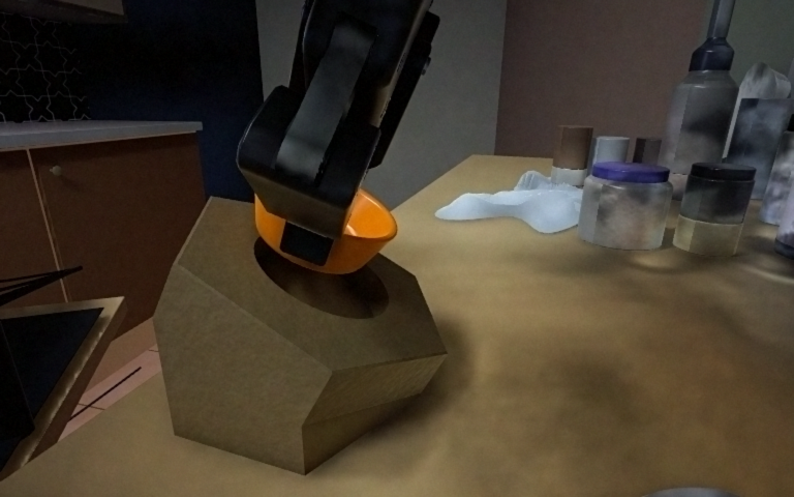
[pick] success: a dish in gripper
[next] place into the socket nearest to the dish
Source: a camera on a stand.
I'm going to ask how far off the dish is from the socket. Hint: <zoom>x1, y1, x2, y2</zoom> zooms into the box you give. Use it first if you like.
<zoom>150, 130, 420, 400</zoom>
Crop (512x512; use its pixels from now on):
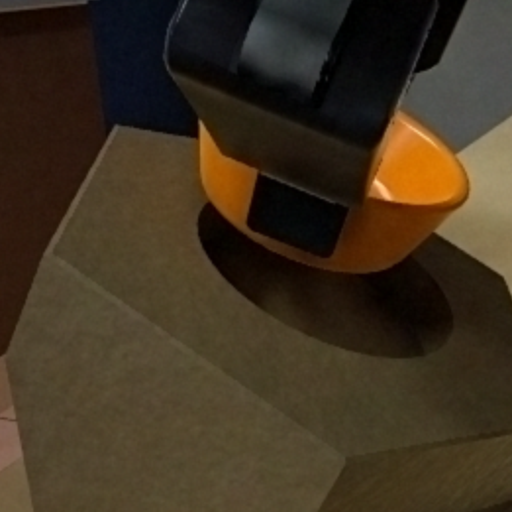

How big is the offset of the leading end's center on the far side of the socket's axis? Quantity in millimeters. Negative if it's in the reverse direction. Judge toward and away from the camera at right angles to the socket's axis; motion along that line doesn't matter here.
17.8

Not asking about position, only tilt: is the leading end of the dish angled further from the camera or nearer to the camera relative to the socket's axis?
Further

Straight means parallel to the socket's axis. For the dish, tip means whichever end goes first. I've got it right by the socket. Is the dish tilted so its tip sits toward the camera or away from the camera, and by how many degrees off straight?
Tip away from the camera, 3°

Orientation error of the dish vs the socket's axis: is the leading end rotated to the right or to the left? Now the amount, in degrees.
Right, 2°

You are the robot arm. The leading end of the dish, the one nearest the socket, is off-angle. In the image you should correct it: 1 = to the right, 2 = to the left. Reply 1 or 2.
2

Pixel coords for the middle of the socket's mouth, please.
(332, 266)

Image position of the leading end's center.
(306, 211)

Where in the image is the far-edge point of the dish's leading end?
(328, 174)

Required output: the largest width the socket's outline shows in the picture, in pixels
280 px

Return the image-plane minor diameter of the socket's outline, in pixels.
125 px

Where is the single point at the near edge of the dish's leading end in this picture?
(279, 258)

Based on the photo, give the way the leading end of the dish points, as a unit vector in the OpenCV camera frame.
[-0.44, 0.81, 0.38]

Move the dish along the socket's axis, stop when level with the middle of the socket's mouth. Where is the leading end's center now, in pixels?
(301, 220)

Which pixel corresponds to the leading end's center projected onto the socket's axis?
(337, 257)
